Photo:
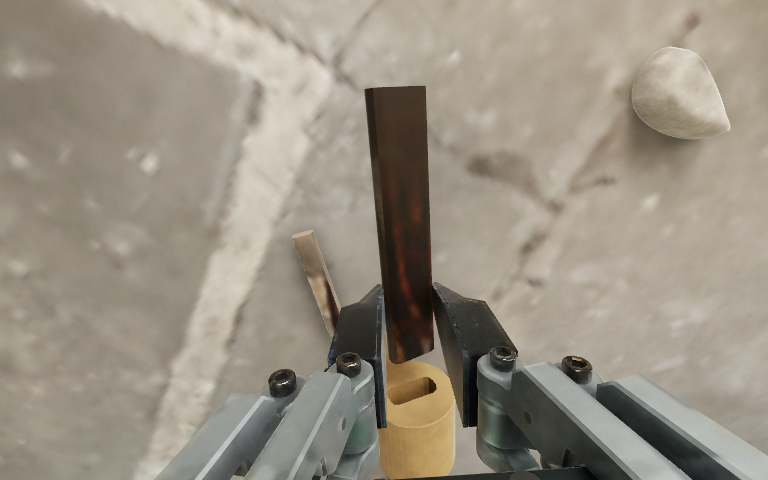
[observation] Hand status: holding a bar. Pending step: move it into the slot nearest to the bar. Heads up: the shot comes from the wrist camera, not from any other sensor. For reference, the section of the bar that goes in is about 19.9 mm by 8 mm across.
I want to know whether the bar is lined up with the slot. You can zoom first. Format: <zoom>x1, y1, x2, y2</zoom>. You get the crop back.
<zoom>270, 190, 550, 470</zoom>
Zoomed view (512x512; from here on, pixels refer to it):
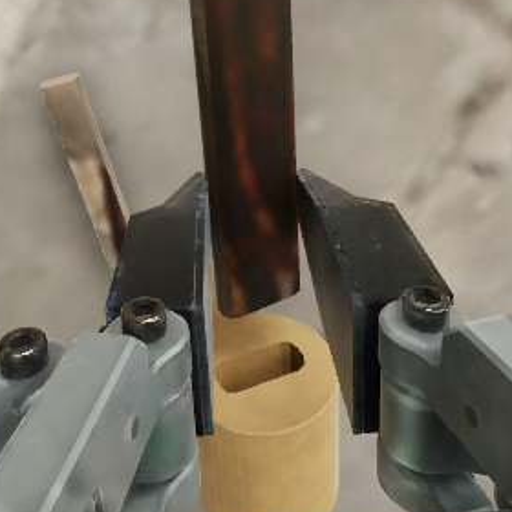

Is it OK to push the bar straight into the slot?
No. Roll the bar 6° clockwise, as seen from its tail end. Then push it straight in.

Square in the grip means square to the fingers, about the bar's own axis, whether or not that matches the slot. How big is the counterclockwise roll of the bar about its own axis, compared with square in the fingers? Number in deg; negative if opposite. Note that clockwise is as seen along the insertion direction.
26

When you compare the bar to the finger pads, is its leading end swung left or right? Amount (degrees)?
1° right
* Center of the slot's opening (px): [259, 366]
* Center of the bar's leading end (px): [258, 296]
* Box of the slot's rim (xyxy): [214, 341, 305, 392]
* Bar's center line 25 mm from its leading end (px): [252, 200]
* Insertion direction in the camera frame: [0.07, 0.93, 0.35]
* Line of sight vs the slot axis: 45°
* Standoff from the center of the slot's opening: 20.6 mm
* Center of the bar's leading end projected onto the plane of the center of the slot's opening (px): [262, 366]
